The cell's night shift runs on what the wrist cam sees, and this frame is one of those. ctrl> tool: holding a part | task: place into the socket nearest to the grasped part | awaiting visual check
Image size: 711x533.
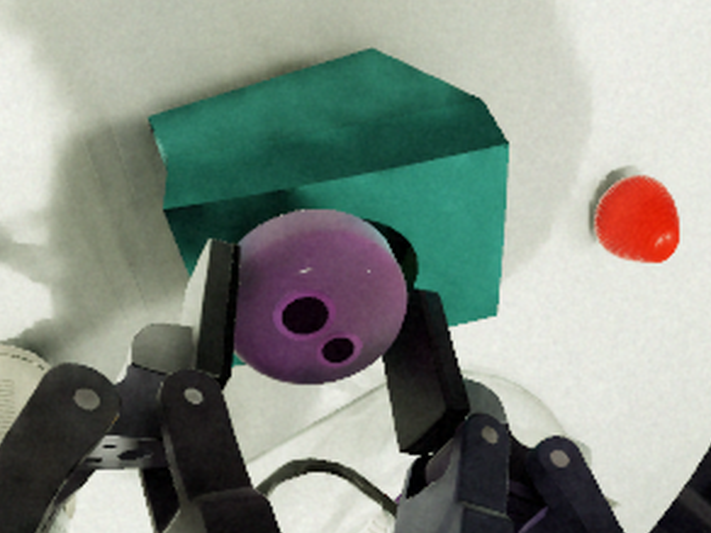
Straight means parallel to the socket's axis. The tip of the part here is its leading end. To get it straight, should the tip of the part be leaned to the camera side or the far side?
Lean it 14° to the camera side.

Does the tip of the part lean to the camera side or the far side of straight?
It leans to the far side, by 14°.

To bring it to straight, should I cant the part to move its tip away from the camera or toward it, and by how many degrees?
Tip toward the camera, 14°

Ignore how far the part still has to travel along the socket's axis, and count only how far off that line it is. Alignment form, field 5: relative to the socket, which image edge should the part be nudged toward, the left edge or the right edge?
Right edge

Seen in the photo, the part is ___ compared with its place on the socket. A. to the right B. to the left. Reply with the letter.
B

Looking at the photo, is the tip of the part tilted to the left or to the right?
To the left.

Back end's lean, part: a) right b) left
a

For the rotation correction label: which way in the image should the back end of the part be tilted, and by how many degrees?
Left, 4°

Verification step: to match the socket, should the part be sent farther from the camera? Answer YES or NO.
YES

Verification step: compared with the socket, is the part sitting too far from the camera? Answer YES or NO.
NO

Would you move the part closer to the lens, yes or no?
No
